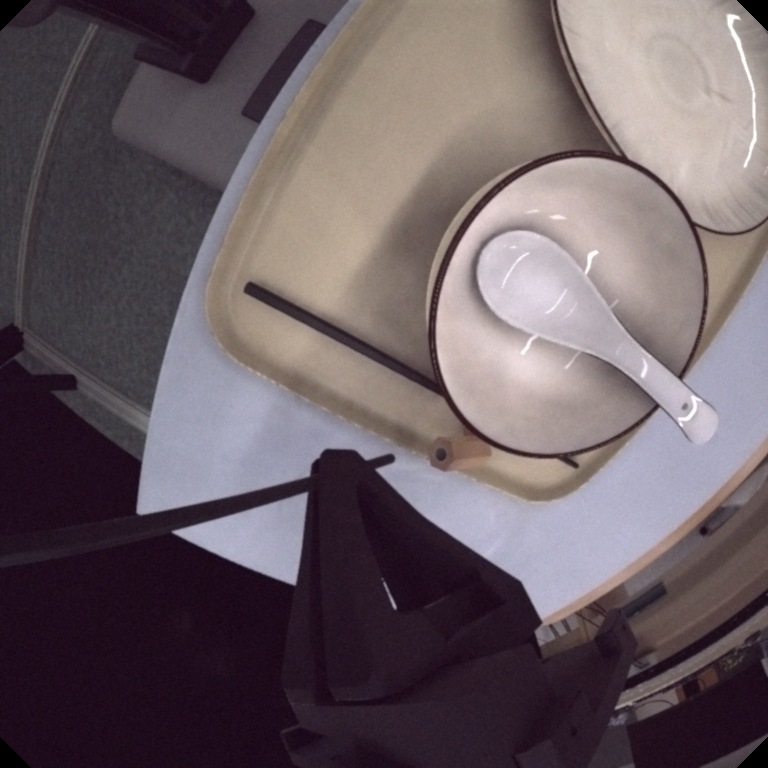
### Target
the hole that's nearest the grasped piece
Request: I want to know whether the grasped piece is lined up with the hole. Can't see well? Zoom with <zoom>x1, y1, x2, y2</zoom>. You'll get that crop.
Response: <zoom>360, 420, 460, 520</zoom>
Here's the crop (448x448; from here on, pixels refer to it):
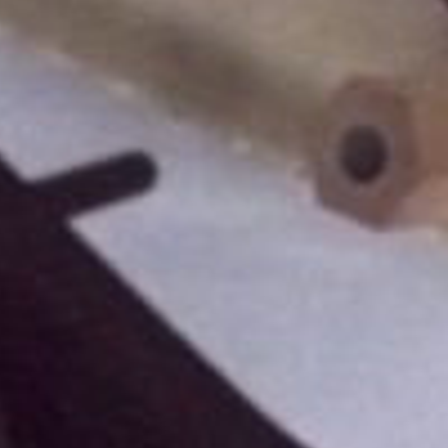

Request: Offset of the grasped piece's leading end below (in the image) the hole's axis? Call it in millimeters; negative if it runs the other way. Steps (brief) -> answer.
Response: Leading end at [144, 169], hole at [362, 154]
Gap along the axis ≈ 33.1 mm
Pushed straight in, it lands at [362, 153]
Its miss has a component of 0.7 px toward the top of the picture
Scale that way ≈ 9.4 px/mm
Offset = 0.7 / 9.4 = 0.1 mm
Answer: -0.1

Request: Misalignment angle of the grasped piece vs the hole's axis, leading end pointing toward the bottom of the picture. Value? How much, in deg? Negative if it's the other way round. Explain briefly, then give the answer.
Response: Leading end at [144, 169]
10 mm back along its center line: [76, 192]
If it were straight, that would be at [63, 174]
The difference has a component of 18.0 px toward the bottom of the picture
At about 11.56 px/mm, that's 18.0 / 11.56 = 1.6 mm
Its rear end leans asin(1.6 / 10) = 9° that way, so its leading end points toward the top of the picture
Answer: -9

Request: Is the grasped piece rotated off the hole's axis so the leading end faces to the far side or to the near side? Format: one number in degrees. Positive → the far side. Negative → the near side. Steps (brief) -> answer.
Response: If it were straight, the grasped piece would be seen about 44° from end-on
It's seen about 38° from end-on
Its rear end leans 44 - 38 = 6° to the near side, so its leading end points to the far side
Answer: 6

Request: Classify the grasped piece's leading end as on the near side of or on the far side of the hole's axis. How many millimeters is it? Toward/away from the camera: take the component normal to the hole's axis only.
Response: 0.0 mm

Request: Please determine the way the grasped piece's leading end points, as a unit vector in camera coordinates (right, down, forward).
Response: [0.60, -0.03, 0.80]

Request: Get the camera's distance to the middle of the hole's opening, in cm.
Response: 17.2 cm
